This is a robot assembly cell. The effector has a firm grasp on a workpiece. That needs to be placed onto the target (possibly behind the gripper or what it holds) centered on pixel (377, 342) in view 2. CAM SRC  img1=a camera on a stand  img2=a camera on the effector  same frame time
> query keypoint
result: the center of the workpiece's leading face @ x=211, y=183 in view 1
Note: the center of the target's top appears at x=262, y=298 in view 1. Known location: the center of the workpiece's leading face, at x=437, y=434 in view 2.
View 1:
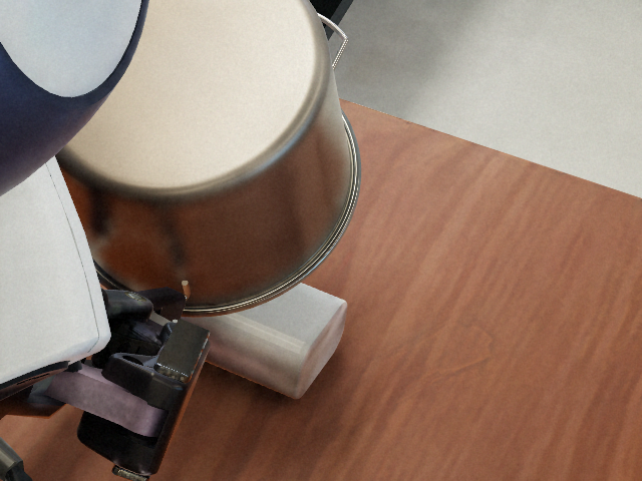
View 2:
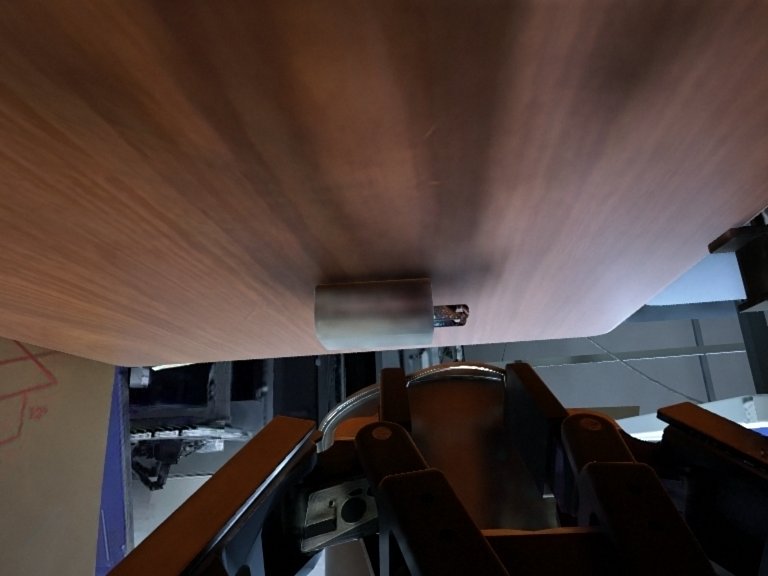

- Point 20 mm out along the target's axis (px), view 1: x=269, y=252
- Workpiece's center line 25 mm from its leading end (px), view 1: x=200, y=143
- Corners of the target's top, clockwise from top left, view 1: x=219, y=247, x=347, y=299, x=308, y=351, x=177, y=296
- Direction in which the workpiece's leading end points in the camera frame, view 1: [0.10, 0.49, 0.87]
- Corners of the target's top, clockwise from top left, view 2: x=314, y=338, x=434, y=331, x=432, y=346, x=326, y=351
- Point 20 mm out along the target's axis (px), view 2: x=379, y=390
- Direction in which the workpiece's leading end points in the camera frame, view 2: [-0.06, -0.75, 0.66]
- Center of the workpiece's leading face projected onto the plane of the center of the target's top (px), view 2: x=431, y=339
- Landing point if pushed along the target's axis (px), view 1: x=200, y=274

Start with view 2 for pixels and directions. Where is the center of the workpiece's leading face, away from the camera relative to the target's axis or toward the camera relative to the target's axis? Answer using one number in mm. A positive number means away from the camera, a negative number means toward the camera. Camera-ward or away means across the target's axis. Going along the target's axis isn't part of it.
-1

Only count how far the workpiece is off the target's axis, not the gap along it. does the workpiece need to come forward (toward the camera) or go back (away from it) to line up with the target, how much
back, 1 mm

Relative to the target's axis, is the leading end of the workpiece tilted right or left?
Left

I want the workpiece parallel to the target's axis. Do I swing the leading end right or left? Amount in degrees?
2° right

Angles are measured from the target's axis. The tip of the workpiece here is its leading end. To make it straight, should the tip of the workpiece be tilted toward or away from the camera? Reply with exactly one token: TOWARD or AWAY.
TOWARD

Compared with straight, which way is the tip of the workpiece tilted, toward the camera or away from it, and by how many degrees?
Away from the camera, 24°

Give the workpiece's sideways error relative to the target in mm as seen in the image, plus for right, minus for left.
+23 mm

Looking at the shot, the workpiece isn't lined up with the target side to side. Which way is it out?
Right

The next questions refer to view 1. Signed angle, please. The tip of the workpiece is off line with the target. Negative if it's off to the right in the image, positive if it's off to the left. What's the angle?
-11°

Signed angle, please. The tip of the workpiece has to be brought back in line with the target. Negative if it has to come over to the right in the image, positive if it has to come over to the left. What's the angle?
11°
